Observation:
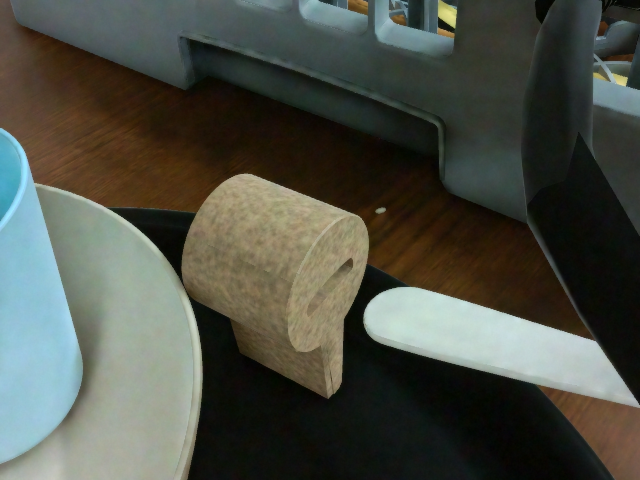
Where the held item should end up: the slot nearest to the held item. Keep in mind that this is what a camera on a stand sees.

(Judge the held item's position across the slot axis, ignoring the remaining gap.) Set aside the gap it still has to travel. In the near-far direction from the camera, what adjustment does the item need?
Move it nearer the camera.
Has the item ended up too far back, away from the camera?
Yes
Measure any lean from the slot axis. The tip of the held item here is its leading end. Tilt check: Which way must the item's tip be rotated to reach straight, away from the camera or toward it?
The tip must be rotated 8.5° toward the camera.
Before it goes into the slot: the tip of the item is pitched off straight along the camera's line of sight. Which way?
Away from the lens
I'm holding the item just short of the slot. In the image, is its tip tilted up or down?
Down
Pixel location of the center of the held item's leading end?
(369, 304)
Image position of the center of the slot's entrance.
(330, 284)
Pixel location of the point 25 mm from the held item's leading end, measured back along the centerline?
(447, 329)
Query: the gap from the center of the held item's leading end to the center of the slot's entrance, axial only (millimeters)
10 mm
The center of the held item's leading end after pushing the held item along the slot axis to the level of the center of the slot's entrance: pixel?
(339, 290)
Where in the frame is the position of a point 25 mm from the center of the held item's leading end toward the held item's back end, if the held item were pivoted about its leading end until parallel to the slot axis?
(448, 339)
